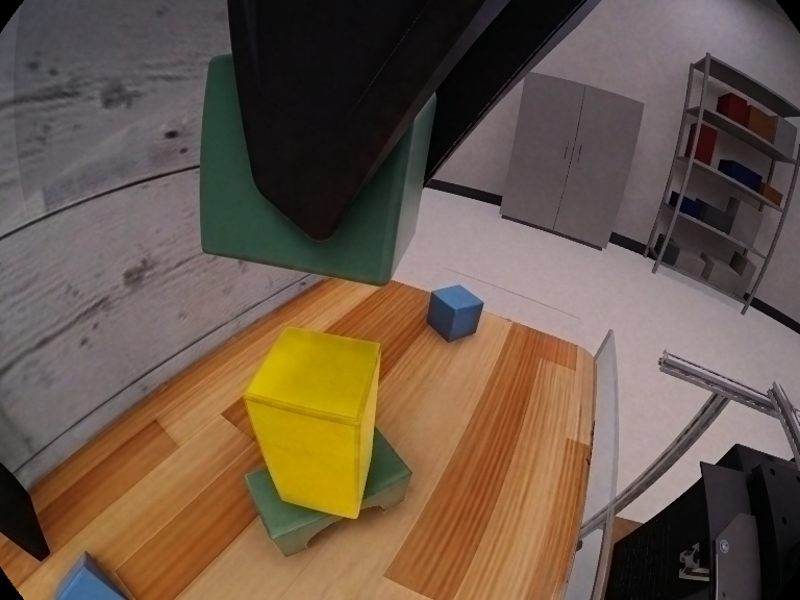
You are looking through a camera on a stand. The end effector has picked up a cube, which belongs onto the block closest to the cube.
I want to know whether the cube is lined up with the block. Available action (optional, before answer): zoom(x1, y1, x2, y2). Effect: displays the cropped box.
zoom(60, 110, 520, 570)
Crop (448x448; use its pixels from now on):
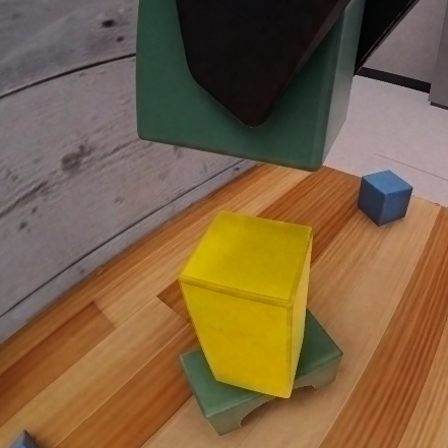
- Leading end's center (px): (254, 129)
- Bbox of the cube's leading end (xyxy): [134, 103, 345, 177]
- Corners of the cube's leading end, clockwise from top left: (134, 141), (219, 103), (345, 123), (319, 177)
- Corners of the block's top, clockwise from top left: (219, 208), (313, 225), (291, 305), (174, 276)
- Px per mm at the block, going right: 3.9
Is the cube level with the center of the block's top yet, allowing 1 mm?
No
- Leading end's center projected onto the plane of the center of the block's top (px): (258, 271)
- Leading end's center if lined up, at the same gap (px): (244, 114)
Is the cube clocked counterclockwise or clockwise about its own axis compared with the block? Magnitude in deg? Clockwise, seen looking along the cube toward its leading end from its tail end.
Clockwise, 2.6°
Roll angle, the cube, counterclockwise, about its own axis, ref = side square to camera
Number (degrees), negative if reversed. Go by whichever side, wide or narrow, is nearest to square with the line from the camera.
-20.8
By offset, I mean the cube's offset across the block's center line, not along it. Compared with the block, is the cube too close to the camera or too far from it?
Too close
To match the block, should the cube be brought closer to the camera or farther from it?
Farther
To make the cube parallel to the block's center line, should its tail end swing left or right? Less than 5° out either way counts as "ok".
ok
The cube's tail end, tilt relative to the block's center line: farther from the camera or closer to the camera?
Farther
